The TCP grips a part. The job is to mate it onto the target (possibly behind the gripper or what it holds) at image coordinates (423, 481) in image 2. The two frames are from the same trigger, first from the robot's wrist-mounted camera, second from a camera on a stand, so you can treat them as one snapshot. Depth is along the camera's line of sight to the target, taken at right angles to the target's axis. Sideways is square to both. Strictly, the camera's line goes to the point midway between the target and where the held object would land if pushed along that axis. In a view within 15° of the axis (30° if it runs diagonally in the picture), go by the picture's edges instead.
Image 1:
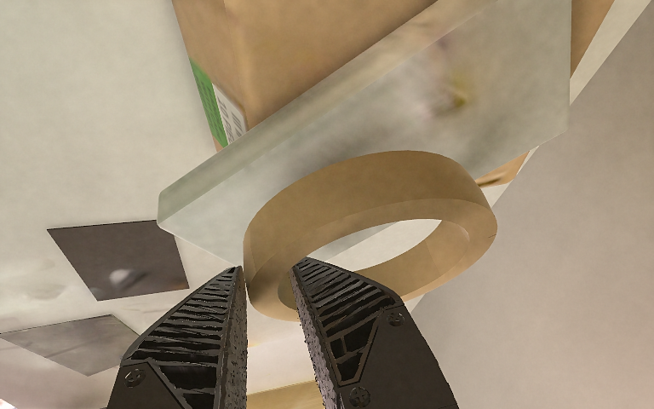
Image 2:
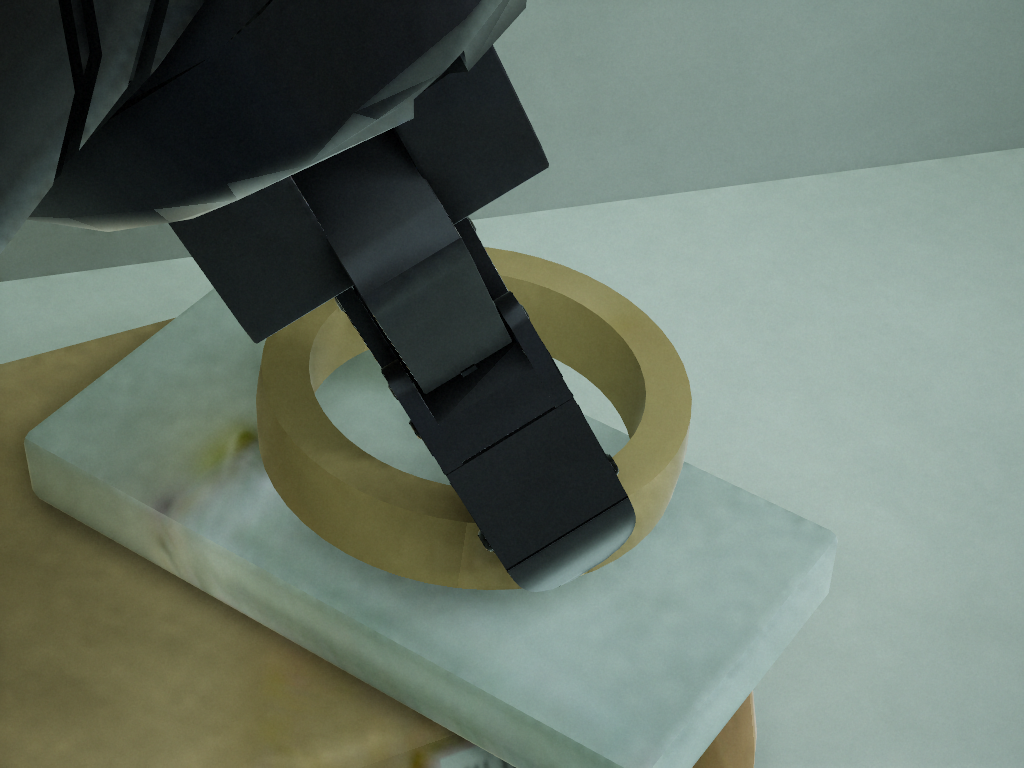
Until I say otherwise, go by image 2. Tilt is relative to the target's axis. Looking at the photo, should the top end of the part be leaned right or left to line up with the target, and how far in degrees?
Left, 6°
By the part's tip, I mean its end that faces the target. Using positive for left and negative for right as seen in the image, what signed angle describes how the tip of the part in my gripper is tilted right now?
6°
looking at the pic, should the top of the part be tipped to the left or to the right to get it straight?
left
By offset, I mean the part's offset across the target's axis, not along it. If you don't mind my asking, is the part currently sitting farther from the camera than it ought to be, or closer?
closer
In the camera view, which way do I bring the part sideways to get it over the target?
To the left
